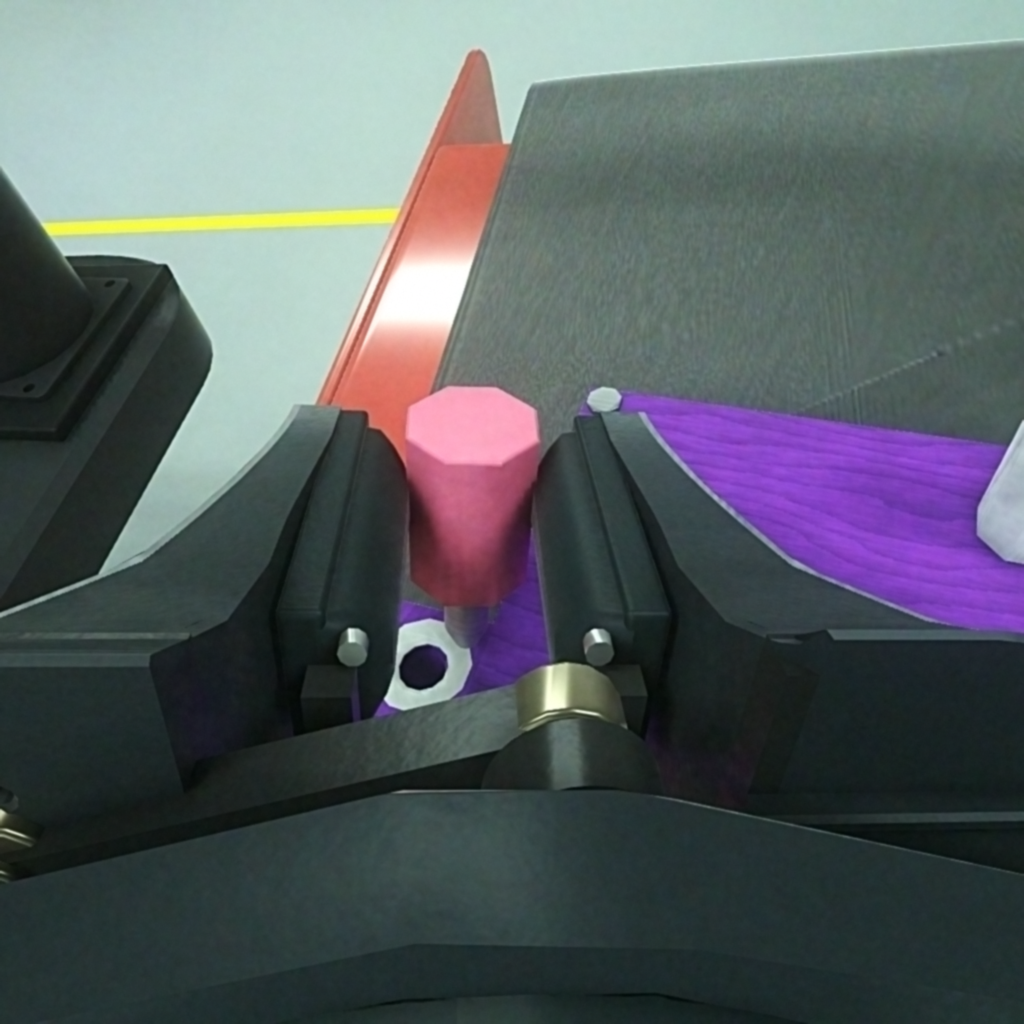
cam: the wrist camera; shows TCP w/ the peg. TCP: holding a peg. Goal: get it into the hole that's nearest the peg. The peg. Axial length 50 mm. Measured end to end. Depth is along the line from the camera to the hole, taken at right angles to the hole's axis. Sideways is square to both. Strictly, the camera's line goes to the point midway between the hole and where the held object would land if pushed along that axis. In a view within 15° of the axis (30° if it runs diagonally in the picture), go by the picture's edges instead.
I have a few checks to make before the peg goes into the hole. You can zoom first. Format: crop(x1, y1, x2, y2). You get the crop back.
crop(350, 530, 580, 760)
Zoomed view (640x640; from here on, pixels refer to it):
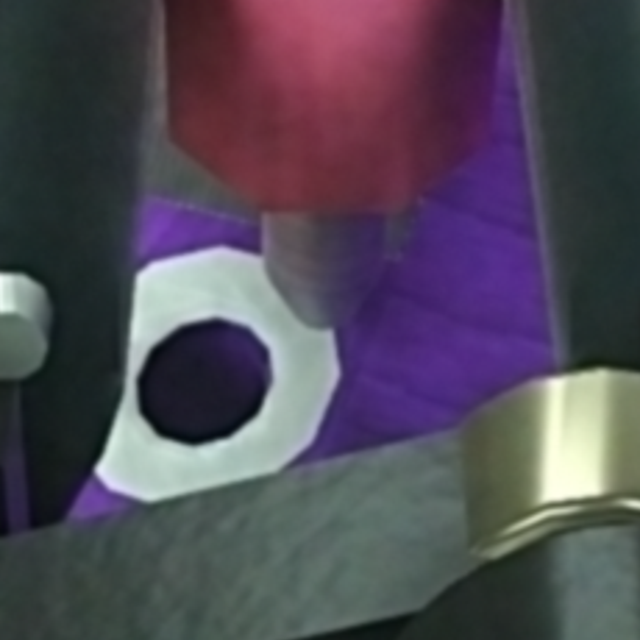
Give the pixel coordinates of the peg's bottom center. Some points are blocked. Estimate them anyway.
[322, 307]
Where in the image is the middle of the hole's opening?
[200, 373]
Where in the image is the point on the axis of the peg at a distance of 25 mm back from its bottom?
[331, 42]
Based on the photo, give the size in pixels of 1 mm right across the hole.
14.8
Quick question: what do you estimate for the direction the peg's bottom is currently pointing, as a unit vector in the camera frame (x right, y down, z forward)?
[-0.06, 0.74, 0.67]
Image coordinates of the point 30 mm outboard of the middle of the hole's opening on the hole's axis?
[73, 144]
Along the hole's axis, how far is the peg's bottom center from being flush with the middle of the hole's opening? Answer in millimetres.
5 mm
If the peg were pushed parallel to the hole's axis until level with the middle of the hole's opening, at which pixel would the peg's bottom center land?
[335, 338]
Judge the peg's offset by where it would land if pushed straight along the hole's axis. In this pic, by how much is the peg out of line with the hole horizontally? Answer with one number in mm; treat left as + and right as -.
-9 mm
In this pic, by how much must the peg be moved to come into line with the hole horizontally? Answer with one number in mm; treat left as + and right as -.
+9 mm
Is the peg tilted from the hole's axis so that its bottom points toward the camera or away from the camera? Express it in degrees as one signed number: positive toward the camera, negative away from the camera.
5
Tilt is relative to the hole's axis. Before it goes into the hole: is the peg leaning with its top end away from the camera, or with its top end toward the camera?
away
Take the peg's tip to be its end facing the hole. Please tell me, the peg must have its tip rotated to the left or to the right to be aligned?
To the right.
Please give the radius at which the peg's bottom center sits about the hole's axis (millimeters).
10 mm
